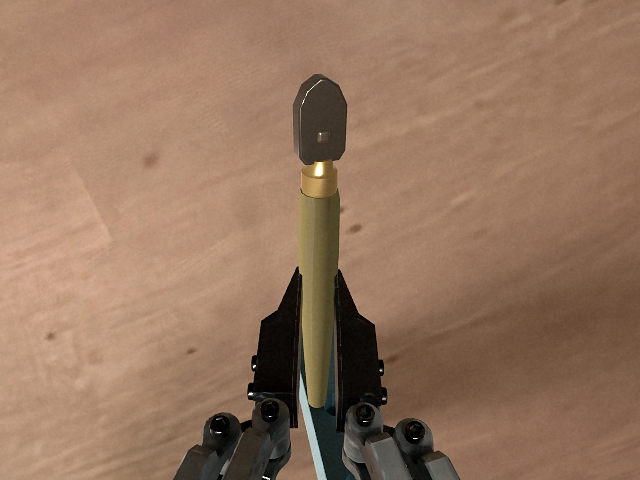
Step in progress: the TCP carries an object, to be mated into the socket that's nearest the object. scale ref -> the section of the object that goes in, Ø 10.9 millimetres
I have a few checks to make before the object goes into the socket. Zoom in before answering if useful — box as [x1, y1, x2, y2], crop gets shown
[260, 330, 370, 440]
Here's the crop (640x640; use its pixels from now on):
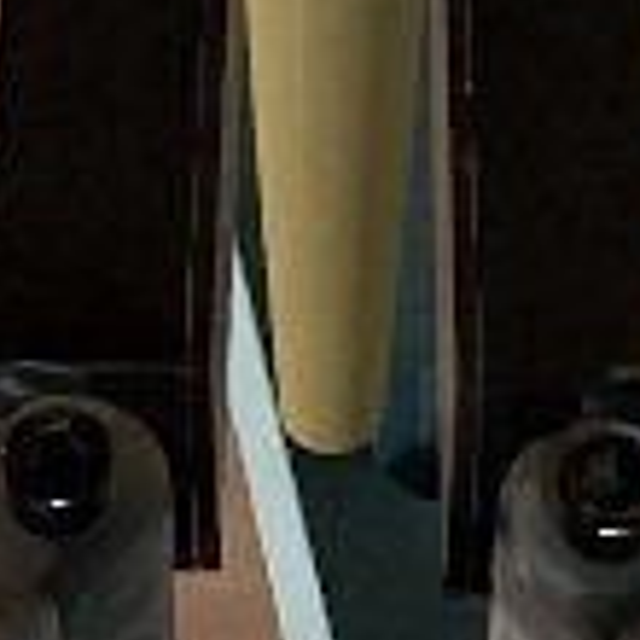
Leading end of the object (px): (332, 408)
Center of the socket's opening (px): (449, 430)
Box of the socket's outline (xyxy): [369, 360, 529, 503]
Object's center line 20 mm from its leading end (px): (333, 247)
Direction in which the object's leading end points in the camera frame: [-0.01, 0.82, 0.57]
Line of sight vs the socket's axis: 32°
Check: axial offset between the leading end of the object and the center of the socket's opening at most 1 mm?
Yes
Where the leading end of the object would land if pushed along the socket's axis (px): (332, 410)
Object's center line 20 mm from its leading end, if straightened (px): (329, 262)
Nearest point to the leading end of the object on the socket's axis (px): (449, 428)
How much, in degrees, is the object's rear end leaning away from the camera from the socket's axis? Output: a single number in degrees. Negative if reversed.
4
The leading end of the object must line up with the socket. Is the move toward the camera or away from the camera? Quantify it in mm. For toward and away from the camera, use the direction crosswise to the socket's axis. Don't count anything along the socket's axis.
Toward, 1.6 mm
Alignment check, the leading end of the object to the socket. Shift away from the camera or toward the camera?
Toward
